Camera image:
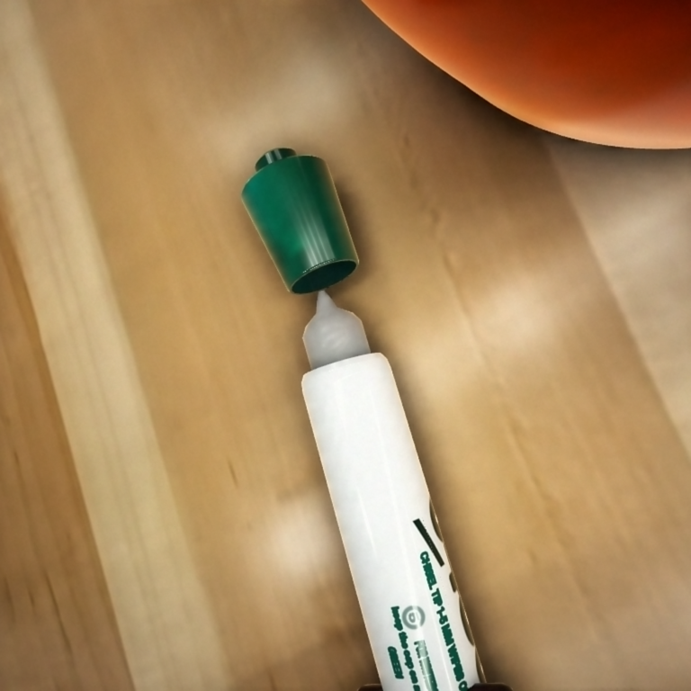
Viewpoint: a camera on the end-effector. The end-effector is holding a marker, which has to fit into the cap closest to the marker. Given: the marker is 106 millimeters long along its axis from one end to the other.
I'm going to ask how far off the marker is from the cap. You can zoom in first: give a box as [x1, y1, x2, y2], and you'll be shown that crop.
[170, 190, 510, 530]
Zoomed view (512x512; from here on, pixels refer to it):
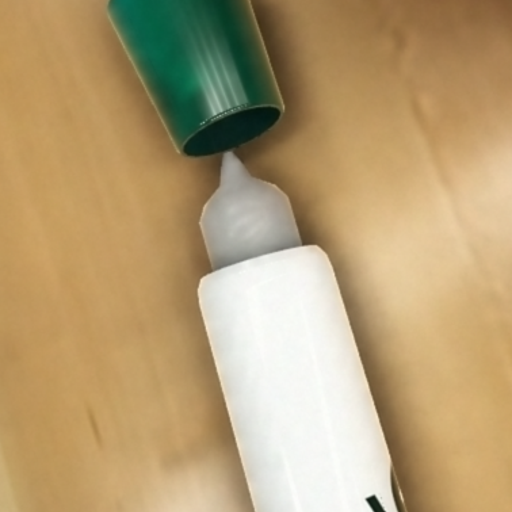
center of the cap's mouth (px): x=232, y=132
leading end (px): x=227, y=152
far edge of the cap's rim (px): x=237, y=146
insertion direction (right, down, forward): [-0.38, -0.91, 0.18]
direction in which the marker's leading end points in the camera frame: [-0.28, -0.95, 0.14]
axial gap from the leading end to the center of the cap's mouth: 3 mm
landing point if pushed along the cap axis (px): x=219, y=132
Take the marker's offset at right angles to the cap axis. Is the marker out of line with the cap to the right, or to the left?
left
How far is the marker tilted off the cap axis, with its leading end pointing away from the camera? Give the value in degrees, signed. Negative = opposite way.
-2
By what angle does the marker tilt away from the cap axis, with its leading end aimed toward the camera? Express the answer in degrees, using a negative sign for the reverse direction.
2
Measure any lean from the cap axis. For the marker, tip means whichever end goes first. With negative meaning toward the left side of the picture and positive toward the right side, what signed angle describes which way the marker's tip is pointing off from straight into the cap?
+6°
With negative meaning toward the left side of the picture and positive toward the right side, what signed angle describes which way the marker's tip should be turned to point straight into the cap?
-6°
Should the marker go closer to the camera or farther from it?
Farther
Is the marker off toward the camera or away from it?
toward
